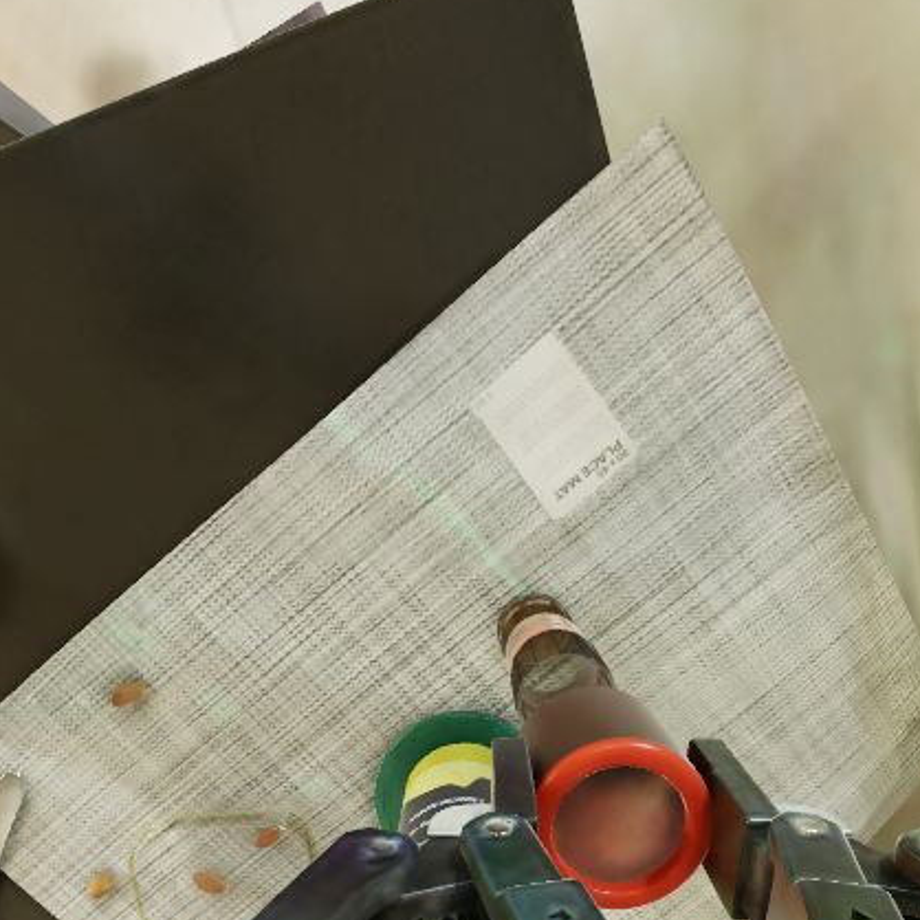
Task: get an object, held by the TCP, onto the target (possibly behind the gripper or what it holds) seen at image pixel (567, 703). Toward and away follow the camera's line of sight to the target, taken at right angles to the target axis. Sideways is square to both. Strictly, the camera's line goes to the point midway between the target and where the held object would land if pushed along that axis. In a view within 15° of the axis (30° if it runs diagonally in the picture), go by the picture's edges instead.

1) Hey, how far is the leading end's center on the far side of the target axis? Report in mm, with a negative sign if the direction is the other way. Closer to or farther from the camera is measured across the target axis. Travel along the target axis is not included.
-4.3

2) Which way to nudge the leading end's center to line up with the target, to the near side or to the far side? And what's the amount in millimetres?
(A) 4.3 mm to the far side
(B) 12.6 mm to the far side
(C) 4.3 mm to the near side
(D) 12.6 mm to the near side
A
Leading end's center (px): [590, 761]
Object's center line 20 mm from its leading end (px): [603, 797]
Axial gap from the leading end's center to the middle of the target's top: 57.2 mm
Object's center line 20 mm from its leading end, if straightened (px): [604, 796]
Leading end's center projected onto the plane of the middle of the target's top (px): [563, 691]
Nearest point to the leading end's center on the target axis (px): [596, 776]
